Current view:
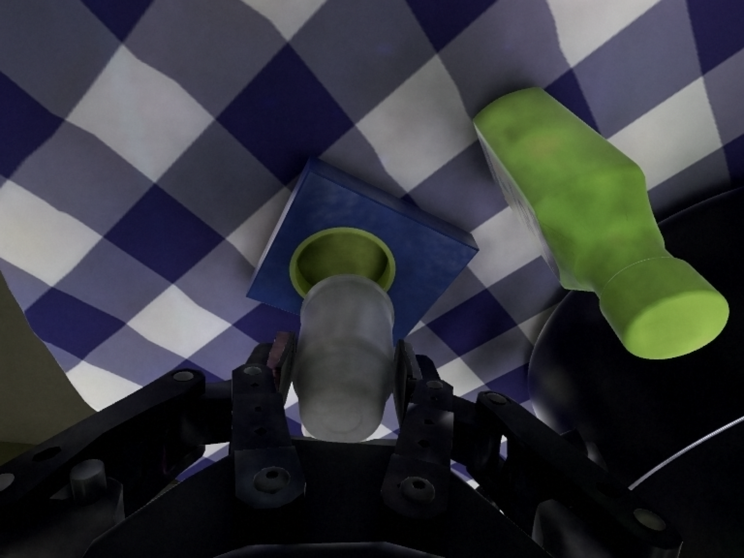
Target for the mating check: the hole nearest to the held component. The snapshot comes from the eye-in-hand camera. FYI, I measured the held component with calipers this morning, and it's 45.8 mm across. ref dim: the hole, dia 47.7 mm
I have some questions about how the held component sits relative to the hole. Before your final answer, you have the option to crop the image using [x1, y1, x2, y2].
[150, 110, 550, 510]
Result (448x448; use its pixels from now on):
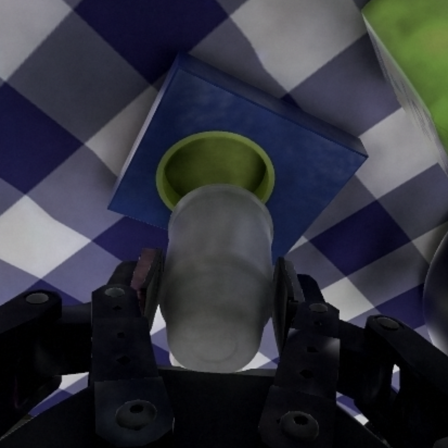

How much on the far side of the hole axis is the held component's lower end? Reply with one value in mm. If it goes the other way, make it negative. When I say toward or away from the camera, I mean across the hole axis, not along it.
13.7

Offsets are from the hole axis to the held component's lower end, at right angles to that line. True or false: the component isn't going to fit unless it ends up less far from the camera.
True

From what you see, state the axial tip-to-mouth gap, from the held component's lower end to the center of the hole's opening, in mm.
17.6

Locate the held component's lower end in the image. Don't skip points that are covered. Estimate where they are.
(221, 231)

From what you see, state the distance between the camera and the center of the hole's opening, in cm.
20.9 cm

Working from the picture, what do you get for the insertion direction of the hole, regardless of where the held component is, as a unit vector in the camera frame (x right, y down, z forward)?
[-0.07, -0.62, 0.78]

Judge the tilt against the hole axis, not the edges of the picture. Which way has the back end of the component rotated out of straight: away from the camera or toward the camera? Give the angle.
Toward the camera, 15°

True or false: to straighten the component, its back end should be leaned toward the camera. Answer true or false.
false

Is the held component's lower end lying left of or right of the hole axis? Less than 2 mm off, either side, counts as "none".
none

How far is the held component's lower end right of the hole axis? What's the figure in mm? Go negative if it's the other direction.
1.5

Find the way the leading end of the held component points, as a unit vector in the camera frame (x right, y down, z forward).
[-0.02, -0.40, 0.91]

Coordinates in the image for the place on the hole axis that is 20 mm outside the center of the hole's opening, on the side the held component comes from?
(216, 211)

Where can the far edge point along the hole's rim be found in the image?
(217, 221)

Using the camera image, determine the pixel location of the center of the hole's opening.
(215, 182)

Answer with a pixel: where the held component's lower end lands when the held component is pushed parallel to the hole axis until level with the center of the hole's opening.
(220, 205)

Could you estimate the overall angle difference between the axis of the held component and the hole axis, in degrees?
15

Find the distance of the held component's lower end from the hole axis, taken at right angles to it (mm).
13.7
